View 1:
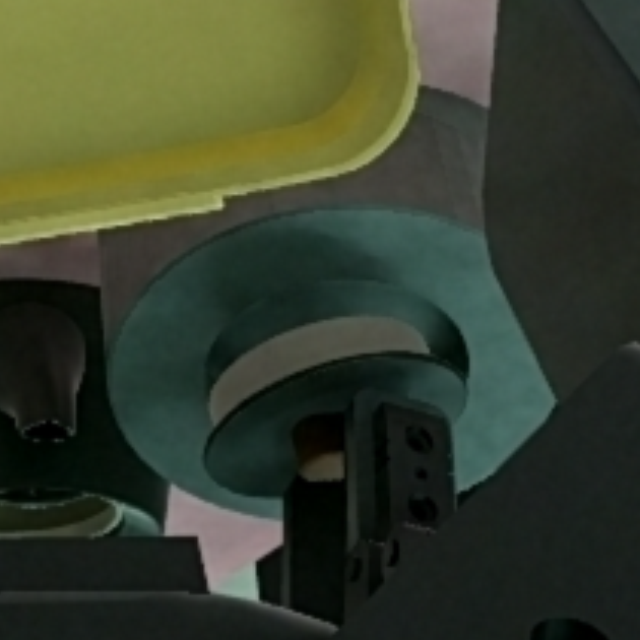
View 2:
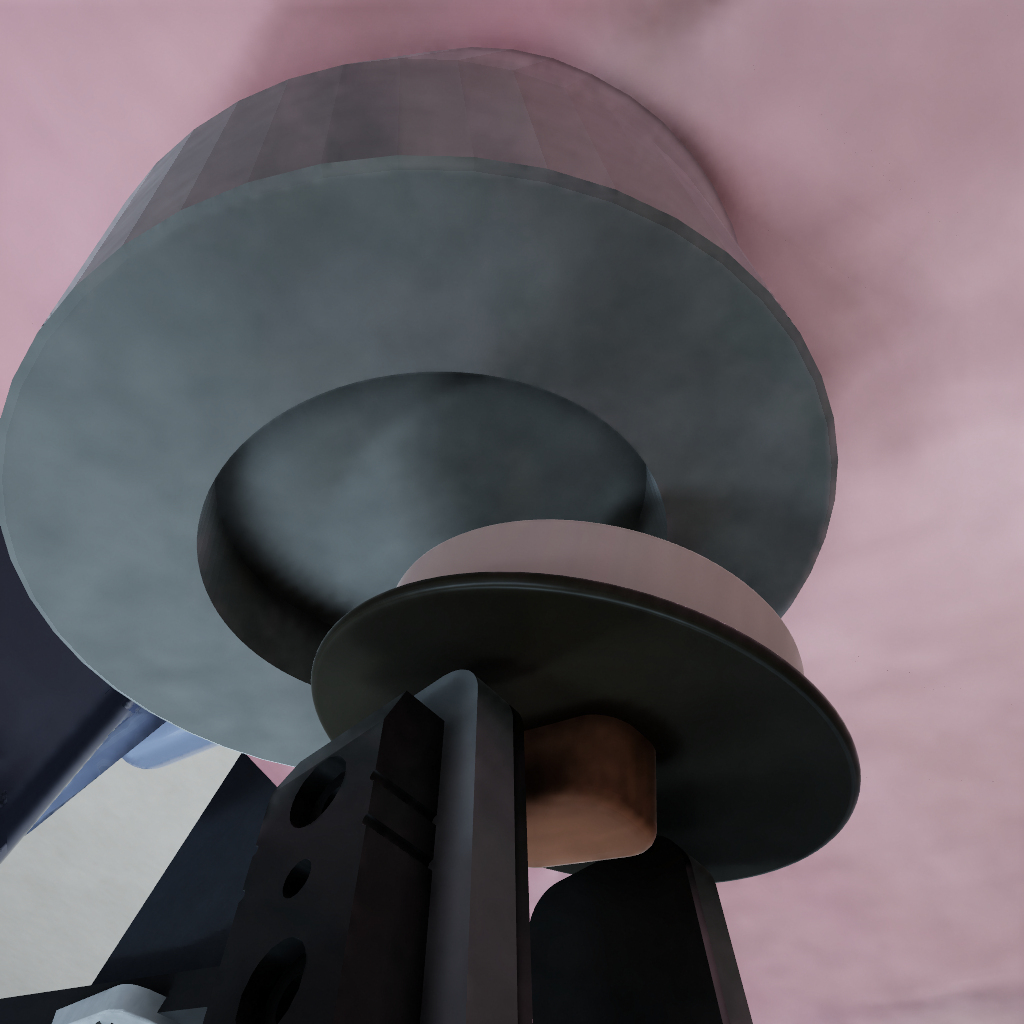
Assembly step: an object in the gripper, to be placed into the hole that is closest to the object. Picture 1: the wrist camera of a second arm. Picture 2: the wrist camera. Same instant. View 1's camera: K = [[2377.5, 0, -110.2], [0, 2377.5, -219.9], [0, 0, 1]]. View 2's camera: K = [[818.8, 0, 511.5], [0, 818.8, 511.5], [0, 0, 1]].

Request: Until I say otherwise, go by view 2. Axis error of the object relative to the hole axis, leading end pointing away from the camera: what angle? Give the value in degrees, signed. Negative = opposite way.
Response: -2
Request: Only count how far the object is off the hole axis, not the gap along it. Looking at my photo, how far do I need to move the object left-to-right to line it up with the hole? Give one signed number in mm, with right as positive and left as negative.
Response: -17.2 mm
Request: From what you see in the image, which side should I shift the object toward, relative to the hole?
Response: The left
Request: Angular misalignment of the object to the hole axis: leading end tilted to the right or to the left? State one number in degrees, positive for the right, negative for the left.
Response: +19
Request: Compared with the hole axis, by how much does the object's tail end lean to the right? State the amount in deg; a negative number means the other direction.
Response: -19
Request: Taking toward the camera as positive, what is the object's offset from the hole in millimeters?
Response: -3.9 mm
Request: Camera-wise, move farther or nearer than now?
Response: Nearer
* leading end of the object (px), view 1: (316, 375)
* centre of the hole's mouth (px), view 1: (335, 374)
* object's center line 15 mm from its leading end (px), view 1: (338, 436)
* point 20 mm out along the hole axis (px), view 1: (347, 441)
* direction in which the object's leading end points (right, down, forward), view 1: [-0.20, -0.71, 0.67]
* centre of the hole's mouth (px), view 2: (439, 569)
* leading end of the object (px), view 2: (587, 663)
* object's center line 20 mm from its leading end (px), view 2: (556, 818)
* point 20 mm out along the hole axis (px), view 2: (444, 695)
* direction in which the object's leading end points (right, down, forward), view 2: [0.23, -0.69, 0.69]
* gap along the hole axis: 15.2 mm
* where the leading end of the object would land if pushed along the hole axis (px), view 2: (569, 574)
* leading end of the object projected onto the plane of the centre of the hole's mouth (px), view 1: (308, 325)
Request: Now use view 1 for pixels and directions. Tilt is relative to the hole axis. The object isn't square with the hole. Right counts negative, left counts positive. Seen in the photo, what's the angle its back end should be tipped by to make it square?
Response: 10°
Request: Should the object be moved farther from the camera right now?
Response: Yes
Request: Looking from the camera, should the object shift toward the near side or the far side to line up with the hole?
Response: Far side
